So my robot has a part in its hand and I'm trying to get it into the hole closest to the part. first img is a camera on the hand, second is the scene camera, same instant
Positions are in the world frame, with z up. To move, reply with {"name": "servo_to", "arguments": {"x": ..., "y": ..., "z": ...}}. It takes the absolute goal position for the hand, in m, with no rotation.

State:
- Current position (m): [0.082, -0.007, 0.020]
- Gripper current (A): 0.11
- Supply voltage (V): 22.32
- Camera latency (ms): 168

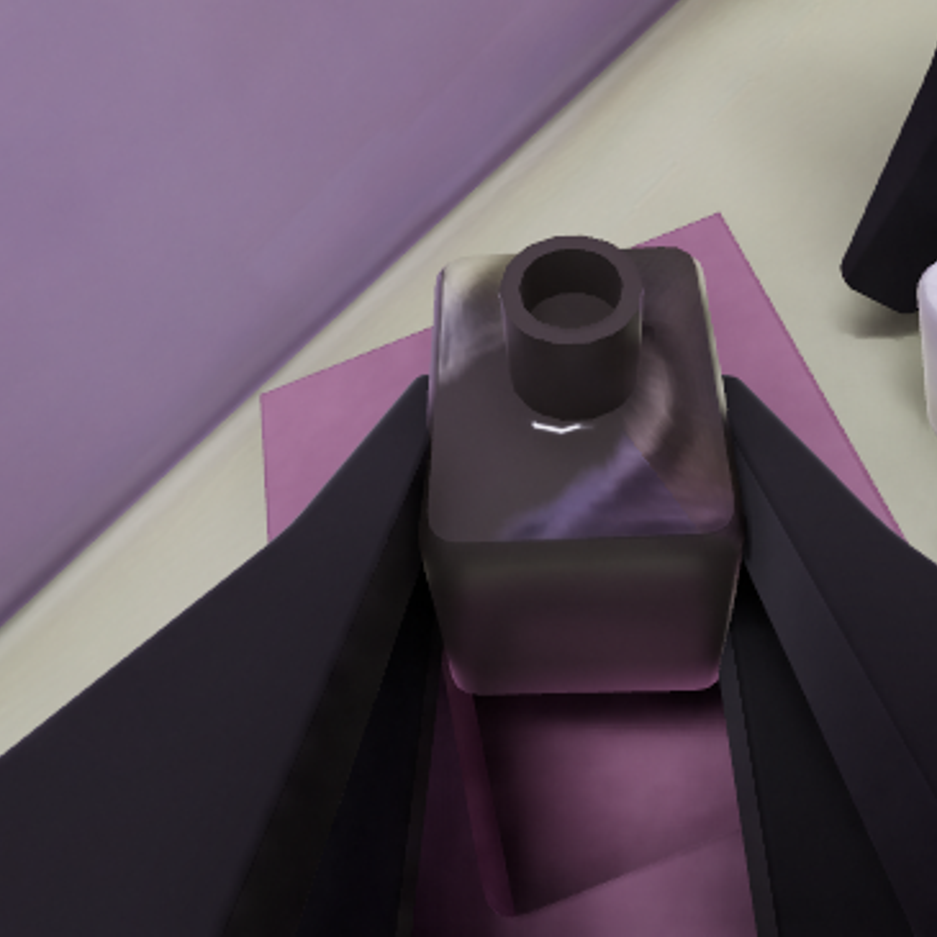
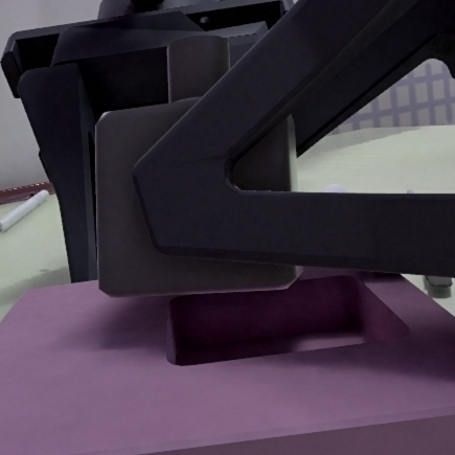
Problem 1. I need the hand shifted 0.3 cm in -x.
{"name": "servo_to", "arguments": {"x": 0.079, "y": -0.007, "z": 0.020}}

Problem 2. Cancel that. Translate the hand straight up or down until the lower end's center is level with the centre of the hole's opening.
{"name": "servo_to", "arguments": {"x": 0.082, "y": -0.007, "z": 0.015}}
